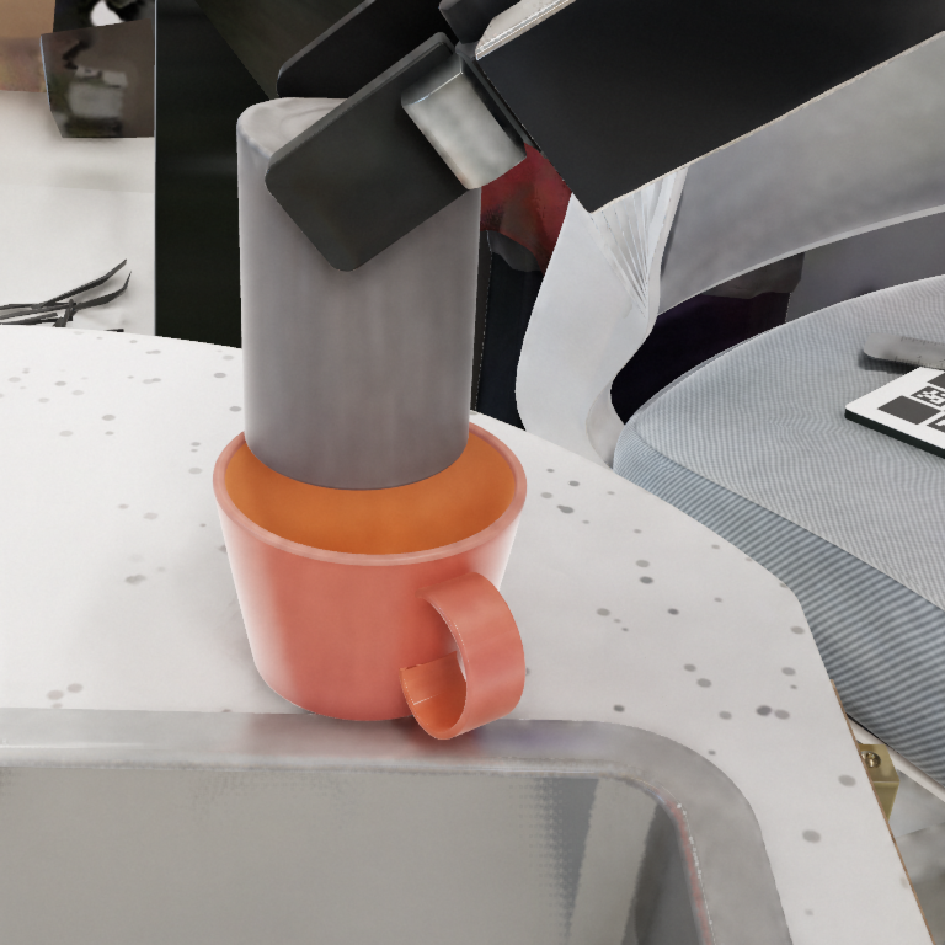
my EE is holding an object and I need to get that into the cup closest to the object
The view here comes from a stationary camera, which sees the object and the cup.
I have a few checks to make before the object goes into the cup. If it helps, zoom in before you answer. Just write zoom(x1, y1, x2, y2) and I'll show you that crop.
zoom(70, 180, 580, 690)
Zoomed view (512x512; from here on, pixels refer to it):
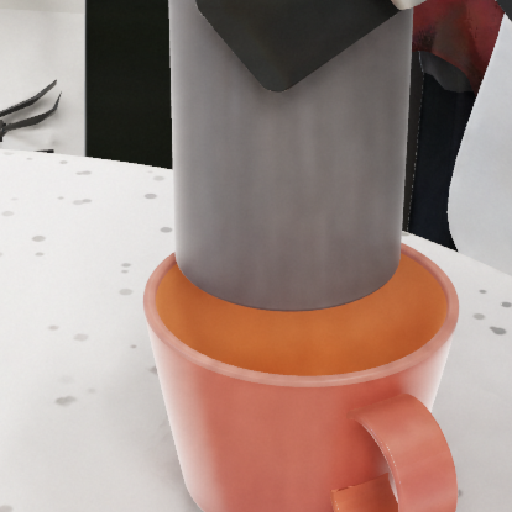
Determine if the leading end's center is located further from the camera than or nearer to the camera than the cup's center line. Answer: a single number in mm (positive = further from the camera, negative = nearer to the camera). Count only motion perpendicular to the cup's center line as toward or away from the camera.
13.8
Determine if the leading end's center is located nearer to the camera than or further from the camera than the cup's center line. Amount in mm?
13.8 mm further
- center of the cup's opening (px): [302, 293]
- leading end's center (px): [288, 254]
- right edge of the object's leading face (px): [400, 257]
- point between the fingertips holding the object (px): [235, 8]
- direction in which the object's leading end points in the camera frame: [-0.05, 0.85, 0.52]
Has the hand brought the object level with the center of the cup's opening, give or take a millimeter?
yes
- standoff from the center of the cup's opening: 0.5 mm
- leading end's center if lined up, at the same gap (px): [303, 291]
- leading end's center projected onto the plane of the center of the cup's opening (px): [288, 256]
